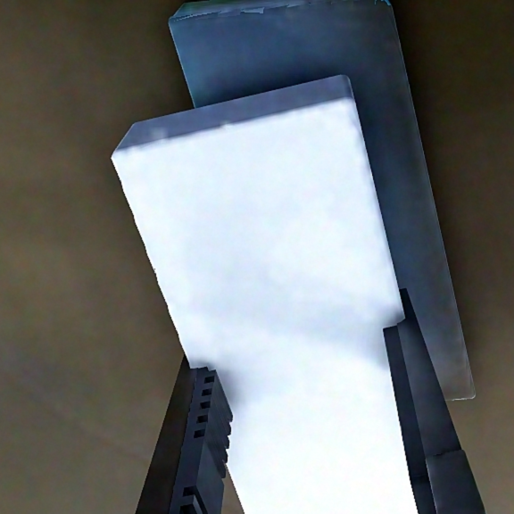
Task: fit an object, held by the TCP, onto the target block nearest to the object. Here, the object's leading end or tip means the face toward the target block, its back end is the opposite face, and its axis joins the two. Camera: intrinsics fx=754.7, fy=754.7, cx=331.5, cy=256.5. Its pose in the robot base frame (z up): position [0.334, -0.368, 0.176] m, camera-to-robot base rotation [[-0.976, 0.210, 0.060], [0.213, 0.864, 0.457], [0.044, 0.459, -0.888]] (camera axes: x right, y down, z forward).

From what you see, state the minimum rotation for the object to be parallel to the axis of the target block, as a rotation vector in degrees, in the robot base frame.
[-1, 0, 0]

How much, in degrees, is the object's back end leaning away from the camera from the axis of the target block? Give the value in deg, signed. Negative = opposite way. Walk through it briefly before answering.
If it were straight, the object would be seen about 32° from end-on
It's seen about 31° from end-on
Its back end leans 32 - 31 = 1° towards the camera, so its leading end points away from the camera
Final answer: -1

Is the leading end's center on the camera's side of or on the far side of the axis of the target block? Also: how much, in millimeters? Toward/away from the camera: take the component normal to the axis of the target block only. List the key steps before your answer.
Leading end at (301, 321), target block at (340, 235)
Gap along the axis ≈ 13.0 mm
Pushed straight on, it lands at (301, 292)
Its miss has a component of 54.6 px away from the camera
Scale that way ≈ 3.72 px/mm
Offset = 54.6 / 3.72 = 14.7 mm
Final answer: 14.7 mm to the far side

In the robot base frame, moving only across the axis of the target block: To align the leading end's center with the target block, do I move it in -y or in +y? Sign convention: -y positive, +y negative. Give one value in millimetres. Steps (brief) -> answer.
Move right ≈ 10.2 mm, along [-0.99, 0.16, 0.00]
Move away from the camera ≈ -14.7 mm, along [0.16, 0.99, 0.00]
y: 10.2 × 0.16 + -14.7 × 0.99 = -12.9 mm
Final answer: 12.9

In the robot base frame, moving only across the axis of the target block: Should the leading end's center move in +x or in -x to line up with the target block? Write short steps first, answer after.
Move right ≈ 10.2 mm, along [-0.99, 0.16, 0.00]
Move away from the camera ≈ -14.7 mm, along [0.16, 0.99, 0.00]
x: 10.2 × -0.99 + -14.7 × 0.16 = -12.4 mm
Final answer: -x

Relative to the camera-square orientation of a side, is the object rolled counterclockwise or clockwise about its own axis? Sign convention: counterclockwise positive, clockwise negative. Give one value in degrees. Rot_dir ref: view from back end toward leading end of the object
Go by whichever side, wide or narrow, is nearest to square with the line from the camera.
15

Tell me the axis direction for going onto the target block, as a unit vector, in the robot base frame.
[0.00, 0.00, -1.00]

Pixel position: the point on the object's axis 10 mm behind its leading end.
(301, 345)

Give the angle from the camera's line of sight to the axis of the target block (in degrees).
26

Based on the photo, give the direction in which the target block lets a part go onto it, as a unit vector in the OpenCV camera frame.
[-0.04, -0.46, 0.89]

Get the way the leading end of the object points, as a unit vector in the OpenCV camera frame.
[-0.04, -0.44, 0.90]

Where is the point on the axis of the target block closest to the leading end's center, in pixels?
(343, 261)

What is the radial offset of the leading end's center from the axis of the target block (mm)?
17.8
